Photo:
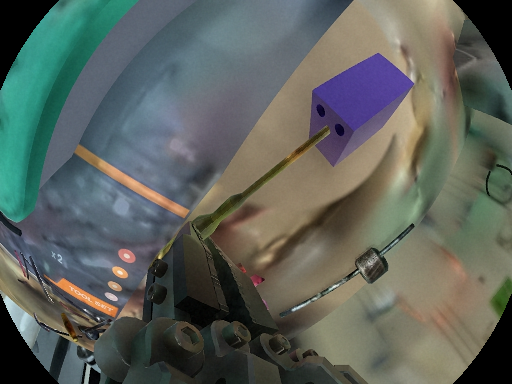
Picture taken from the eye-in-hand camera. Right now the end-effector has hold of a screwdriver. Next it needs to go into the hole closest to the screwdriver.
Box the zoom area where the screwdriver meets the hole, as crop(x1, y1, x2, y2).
crop(270, 90, 370, 190)
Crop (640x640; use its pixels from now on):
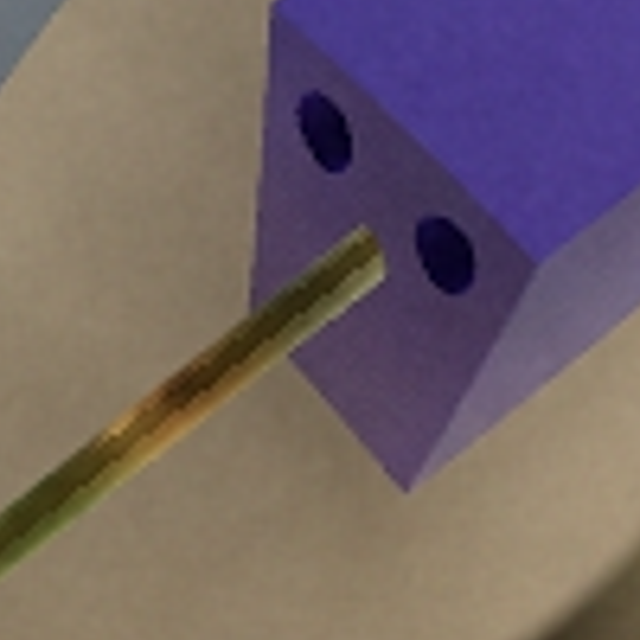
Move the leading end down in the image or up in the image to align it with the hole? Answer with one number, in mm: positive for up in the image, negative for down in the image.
-3.0
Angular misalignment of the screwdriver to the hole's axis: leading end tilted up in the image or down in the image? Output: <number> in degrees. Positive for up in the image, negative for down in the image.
+1
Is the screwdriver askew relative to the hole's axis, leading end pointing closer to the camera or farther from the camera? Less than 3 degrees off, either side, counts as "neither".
Closer
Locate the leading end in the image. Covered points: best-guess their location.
x=373, y=250
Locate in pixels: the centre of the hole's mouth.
x=444, y=255
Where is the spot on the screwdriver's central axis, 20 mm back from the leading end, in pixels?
x=142, y=430
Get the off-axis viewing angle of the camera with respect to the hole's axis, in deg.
63
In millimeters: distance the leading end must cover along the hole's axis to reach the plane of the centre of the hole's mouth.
3.3 mm
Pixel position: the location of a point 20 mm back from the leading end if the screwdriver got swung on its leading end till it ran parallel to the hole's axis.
x=140, y=421
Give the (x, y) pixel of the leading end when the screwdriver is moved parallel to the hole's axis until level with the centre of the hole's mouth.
x=408, y=225
